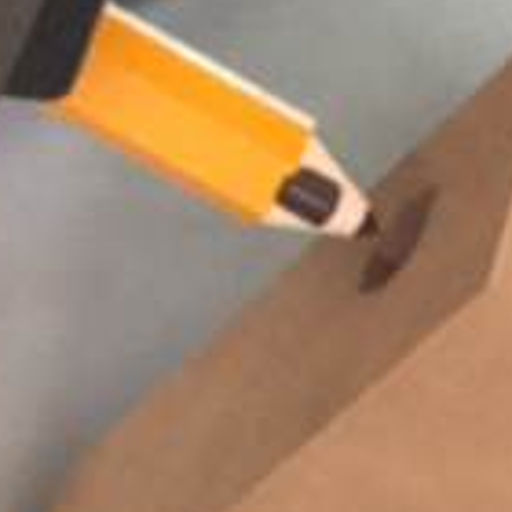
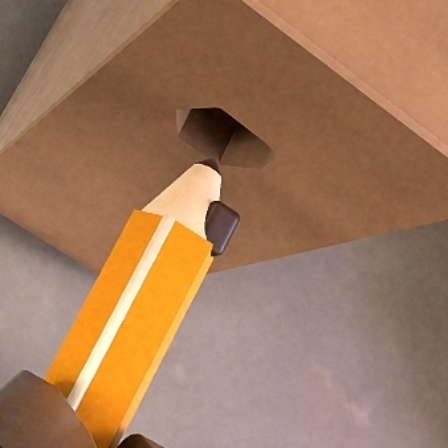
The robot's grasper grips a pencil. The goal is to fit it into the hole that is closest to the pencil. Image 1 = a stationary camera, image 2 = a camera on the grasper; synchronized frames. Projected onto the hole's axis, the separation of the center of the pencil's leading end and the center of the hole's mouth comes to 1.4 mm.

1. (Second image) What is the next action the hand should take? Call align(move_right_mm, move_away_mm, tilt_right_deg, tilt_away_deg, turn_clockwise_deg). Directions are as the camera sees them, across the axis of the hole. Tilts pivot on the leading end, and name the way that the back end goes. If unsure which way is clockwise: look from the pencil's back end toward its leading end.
align(-0.2, -0.2, 1, -4, 0)
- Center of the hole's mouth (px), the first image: (398, 240)
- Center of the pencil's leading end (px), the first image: (383, 234)
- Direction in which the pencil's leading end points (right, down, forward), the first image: [0.84, 0.50, 0.20]
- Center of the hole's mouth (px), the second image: (222, 139)
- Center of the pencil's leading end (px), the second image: (217, 151)
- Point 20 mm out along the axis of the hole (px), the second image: (138, 305)
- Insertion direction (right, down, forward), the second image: [0.44, -0.86, 0.24]
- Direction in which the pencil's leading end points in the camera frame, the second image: [0.46, -0.87, 0.16]
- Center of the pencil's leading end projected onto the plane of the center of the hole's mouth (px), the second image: (223, 140)
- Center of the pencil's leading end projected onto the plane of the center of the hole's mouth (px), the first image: (397, 243)

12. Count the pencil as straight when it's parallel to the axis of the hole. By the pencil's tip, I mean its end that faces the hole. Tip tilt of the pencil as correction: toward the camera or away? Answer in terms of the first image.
As correction, the tip should be tilted 3° away from the camera.
